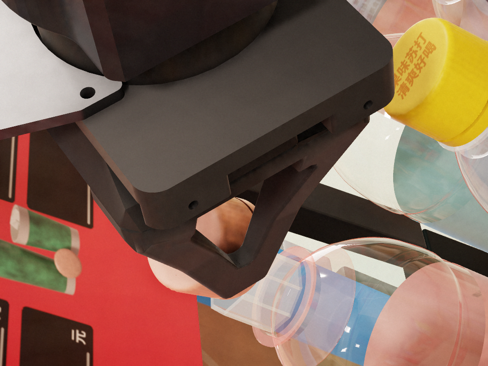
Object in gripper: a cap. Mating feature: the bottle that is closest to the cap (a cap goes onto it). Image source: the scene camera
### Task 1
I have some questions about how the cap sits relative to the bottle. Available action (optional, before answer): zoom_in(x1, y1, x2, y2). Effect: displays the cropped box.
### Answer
zoom_in(150, 186, 330, 366)
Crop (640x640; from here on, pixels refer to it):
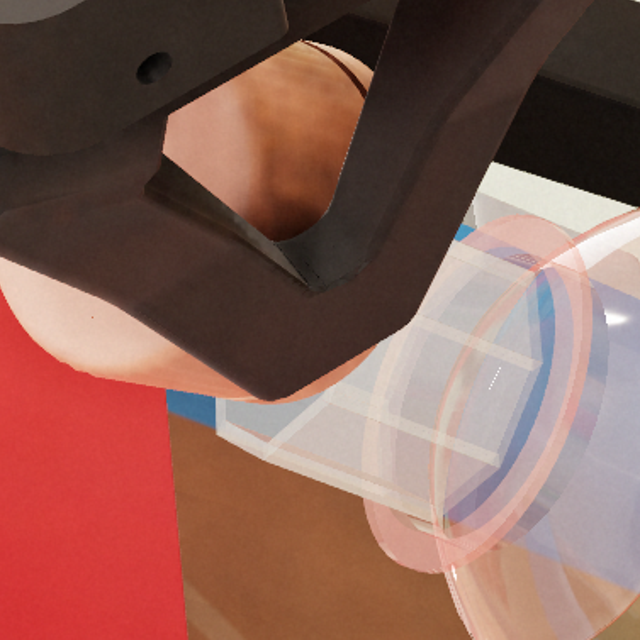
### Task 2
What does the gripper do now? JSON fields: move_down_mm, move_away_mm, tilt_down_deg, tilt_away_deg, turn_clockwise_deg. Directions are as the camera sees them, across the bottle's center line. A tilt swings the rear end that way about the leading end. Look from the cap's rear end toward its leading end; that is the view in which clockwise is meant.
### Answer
{"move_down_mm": 7.3, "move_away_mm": 7.0, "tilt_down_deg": -7, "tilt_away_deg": 22, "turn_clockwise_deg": 0}
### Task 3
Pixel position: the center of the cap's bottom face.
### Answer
(280, 222)
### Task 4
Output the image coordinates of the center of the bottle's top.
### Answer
(291, 321)
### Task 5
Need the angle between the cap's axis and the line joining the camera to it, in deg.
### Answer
41
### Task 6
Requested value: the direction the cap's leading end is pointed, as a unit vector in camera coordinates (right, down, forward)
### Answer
[0.63, 0.16, 0.76]
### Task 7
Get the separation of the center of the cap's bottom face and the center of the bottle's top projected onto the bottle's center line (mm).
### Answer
8
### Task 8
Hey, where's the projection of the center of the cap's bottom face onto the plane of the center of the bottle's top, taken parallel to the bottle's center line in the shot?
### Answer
(361, 254)
